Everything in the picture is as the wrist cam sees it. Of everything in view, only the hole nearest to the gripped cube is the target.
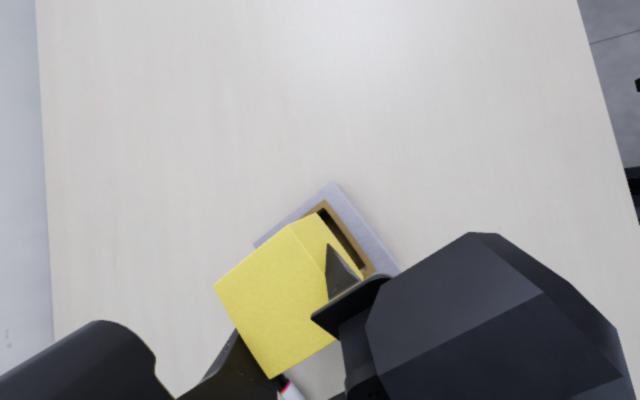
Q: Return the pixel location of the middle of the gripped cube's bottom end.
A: (309, 265)
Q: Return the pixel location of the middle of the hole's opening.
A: (316, 258)
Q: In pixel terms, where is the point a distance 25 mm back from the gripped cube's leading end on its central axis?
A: (299, 278)
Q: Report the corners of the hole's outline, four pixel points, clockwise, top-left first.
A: (269, 248), (323, 206), (369, 268), (308, 309)
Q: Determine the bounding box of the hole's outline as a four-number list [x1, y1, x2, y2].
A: [269, 206, 369, 309]
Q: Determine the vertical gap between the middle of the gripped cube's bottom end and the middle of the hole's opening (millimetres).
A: 15 mm
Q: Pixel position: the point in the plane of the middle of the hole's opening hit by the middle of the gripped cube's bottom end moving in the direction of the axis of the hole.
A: (314, 261)
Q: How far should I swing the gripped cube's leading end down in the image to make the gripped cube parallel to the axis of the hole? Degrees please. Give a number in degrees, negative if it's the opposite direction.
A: 6
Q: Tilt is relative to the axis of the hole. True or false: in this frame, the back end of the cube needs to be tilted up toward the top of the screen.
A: True
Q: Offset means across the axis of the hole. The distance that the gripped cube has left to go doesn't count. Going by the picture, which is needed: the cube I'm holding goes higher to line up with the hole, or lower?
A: higher
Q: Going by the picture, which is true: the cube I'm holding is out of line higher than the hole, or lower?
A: lower
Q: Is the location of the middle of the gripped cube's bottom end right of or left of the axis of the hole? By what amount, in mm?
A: Left, 1 mm
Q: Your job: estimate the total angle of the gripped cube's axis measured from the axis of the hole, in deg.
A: 6°
